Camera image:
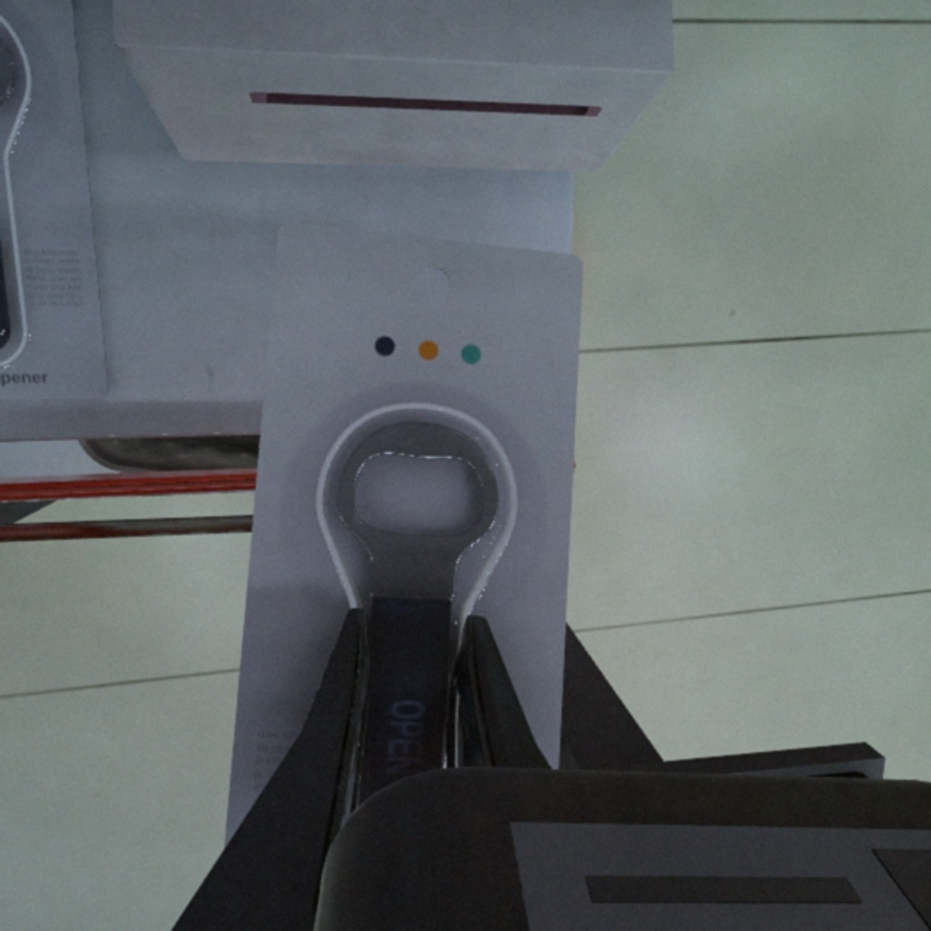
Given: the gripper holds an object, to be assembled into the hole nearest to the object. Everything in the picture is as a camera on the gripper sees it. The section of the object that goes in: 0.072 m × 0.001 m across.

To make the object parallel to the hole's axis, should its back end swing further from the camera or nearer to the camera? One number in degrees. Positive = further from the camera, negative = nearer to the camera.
4.3

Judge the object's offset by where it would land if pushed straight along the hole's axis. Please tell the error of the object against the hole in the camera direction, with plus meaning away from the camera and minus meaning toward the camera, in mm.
+2.5 mm

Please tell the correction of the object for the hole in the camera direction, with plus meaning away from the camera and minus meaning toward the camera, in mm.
-2.5 mm

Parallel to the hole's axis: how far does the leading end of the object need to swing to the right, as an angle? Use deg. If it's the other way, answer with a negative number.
-5.6

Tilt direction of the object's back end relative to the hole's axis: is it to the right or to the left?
Left

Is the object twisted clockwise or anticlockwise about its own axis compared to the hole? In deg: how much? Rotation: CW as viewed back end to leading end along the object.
Anticlockwise, 0.2 degrees

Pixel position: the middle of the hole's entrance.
(431, 104)

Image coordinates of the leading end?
(435, 239)

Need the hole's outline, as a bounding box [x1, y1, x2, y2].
[263, 92, 589, 115]

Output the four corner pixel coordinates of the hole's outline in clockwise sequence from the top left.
(263, 92), (589, 106), (584, 115), (266, 103)

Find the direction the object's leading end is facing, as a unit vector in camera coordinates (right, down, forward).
[0.06, -0.99, 0.09]

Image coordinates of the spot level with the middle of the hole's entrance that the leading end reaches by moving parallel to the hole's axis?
(431, 110)

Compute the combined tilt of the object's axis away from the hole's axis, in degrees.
7.1 degrees
